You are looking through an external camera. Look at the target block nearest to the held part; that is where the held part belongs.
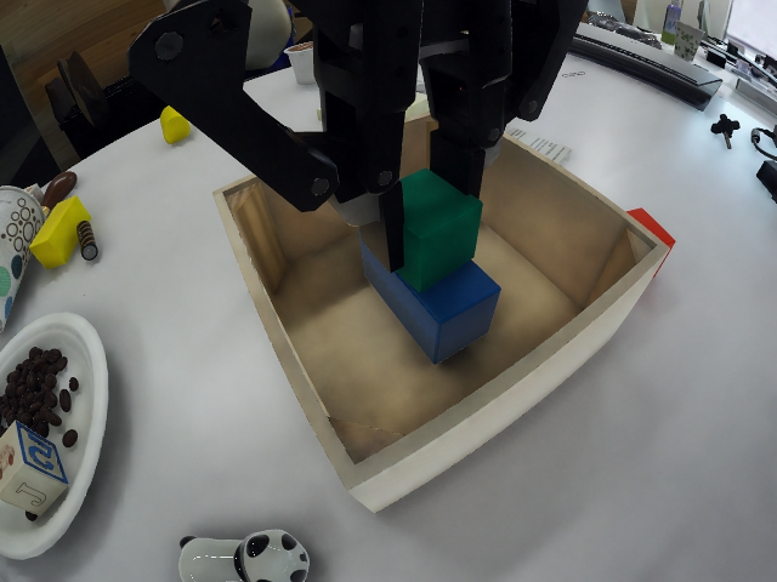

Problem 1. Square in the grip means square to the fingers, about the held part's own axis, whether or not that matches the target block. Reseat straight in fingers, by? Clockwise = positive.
+5.1°
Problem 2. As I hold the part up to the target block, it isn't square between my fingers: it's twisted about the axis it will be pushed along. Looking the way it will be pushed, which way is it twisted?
Counterclockwise
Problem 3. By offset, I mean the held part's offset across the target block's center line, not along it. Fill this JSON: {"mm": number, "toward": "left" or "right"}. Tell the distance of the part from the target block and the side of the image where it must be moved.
{"mm": 0.8, "toward": "right"}
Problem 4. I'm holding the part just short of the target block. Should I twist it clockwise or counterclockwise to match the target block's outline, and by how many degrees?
Clockwise, 6.7 degrees.
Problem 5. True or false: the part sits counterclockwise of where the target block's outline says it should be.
True.
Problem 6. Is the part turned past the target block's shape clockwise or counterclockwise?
counterclockwise
